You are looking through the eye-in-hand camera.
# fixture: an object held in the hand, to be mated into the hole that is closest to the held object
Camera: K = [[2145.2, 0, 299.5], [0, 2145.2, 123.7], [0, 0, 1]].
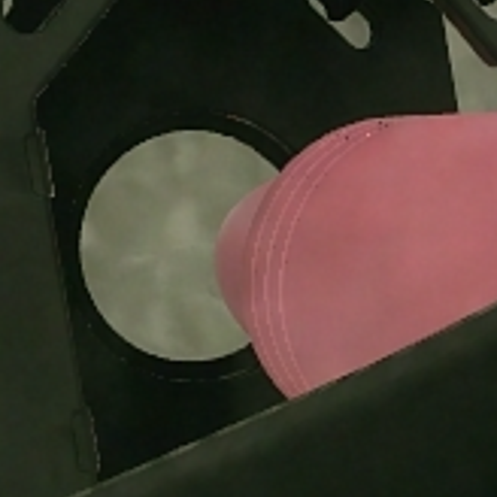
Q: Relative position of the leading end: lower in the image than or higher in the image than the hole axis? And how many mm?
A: Lower, 0.4 mm
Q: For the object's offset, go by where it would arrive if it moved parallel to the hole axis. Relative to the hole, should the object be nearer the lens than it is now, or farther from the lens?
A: Nearer
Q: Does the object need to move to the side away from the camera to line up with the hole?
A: No
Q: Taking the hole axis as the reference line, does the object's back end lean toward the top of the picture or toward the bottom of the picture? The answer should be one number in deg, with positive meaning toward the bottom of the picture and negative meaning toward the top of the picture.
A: 0.9
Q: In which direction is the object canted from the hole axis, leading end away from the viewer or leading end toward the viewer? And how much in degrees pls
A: Toward, 1.2 deg
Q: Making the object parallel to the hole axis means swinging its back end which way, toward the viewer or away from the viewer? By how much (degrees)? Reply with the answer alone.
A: Toward, 1.2 deg
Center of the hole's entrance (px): (198, 245)
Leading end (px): (278, 258)
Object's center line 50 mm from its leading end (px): (447, 288)
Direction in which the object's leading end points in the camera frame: [-0.32, 0.00, 0.95]
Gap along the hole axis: 8.6 mm
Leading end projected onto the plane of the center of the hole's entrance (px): (257, 256)
